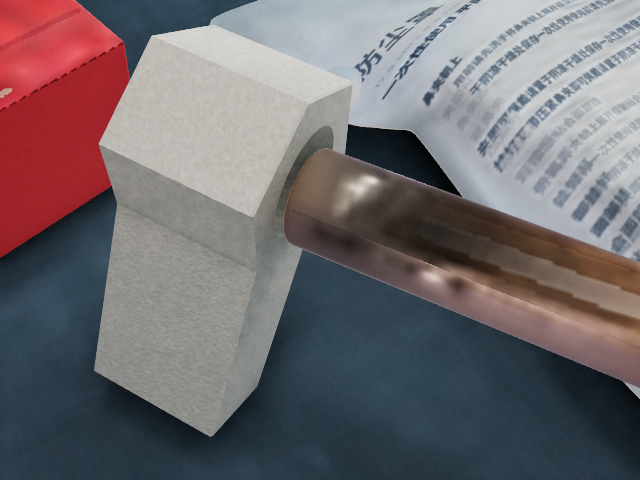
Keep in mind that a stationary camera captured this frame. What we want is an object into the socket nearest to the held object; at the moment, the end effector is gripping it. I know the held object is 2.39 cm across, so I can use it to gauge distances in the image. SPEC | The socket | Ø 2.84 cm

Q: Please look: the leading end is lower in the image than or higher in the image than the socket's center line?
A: Lower
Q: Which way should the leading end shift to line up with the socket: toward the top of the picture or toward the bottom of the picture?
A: Up
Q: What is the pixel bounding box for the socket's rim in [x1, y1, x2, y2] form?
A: [274, 125, 333, 237]
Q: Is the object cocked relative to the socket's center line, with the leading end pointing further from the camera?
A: Yes
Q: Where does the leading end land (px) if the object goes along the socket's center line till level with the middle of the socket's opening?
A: [299, 192]
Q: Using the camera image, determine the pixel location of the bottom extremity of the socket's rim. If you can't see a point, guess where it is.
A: [280, 237]
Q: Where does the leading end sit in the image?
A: [304, 194]
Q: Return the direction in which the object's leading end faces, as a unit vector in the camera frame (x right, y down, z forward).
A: [-0.89, -0.36, 0.28]
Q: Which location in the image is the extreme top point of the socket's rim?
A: [330, 126]
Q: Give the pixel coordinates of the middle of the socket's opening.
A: [305, 182]
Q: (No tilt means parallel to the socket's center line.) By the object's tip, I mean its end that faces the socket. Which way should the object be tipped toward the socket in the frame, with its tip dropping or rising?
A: rising
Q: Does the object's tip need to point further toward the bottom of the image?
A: No
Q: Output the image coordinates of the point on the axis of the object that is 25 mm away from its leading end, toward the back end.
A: [403, 233]
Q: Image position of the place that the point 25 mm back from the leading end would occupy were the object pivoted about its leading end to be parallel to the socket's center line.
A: [401, 239]
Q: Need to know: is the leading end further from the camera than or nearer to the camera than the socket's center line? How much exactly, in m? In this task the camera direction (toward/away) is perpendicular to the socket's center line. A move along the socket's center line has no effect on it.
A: 0.0010 m nearer
